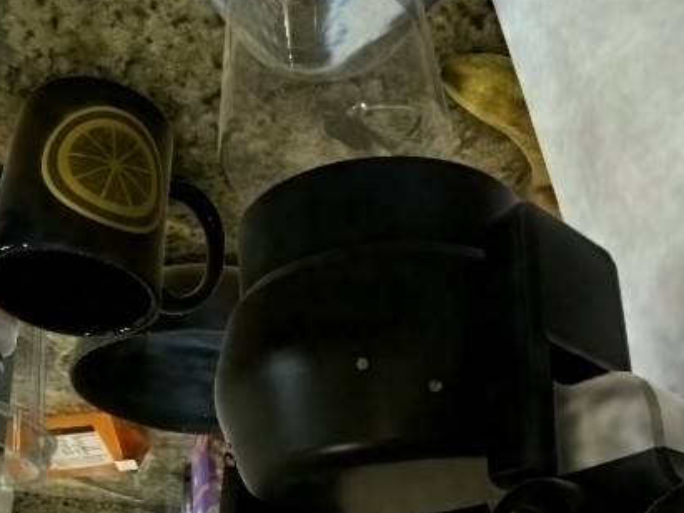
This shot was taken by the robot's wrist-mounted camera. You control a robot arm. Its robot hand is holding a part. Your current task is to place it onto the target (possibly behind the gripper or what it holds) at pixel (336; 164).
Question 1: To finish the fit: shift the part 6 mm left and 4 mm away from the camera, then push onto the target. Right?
Not yet. Tilt the part's rear end 2 deg right and 2 deg towards the camera, pivoting on its leading end. Then make that move, and guide it straight on.
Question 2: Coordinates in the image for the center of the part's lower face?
(382, 241)
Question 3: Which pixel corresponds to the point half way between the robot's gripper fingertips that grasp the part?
(404, 296)
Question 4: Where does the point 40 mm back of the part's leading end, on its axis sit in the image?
(406, 477)
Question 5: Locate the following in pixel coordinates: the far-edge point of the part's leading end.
(387, 303)
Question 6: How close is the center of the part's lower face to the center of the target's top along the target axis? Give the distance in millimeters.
20 mm
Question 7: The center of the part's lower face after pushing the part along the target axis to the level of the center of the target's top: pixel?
(369, 147)
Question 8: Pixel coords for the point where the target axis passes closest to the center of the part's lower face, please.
(346, 257)
